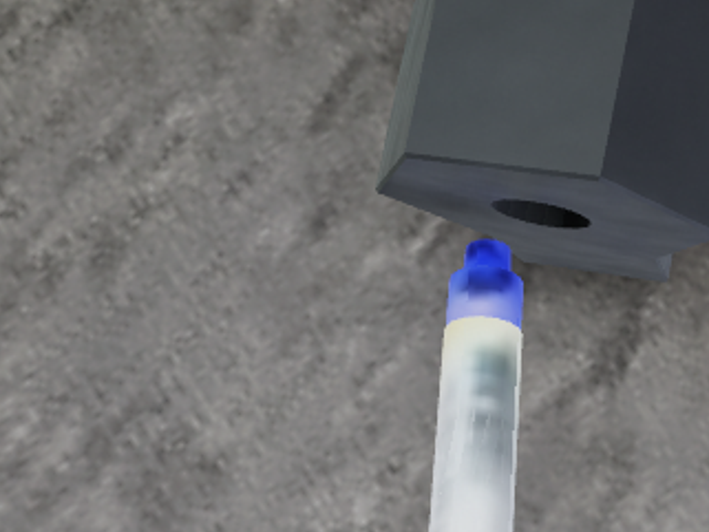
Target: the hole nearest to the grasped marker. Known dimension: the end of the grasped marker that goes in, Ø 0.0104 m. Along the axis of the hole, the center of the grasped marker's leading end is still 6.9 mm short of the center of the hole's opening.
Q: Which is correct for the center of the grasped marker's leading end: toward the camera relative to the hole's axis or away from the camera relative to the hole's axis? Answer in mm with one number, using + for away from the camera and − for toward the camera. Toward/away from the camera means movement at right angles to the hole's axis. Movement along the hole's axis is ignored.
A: -1
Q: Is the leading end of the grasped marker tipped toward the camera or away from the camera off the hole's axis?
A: away
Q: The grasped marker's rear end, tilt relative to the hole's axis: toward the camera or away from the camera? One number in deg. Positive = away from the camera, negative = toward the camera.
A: -19
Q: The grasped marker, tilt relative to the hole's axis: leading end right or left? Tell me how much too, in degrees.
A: left, 7 deg
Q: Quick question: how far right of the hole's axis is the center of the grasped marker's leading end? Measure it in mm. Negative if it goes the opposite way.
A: -6
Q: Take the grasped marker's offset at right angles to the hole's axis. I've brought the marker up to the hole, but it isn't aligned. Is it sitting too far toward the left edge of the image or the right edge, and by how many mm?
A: The left edge, 6 mm
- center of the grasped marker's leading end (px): (488, 250)
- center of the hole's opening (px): (541, 214)
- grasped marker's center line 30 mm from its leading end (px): (476, 446)
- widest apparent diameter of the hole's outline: 101 px
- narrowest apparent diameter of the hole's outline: 22 px
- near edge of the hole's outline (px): (544, 203)
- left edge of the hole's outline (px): (490, 204)
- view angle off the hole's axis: 78 deg
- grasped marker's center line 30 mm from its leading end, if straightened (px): (447, 454)
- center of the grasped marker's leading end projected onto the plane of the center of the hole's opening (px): (497, 204)
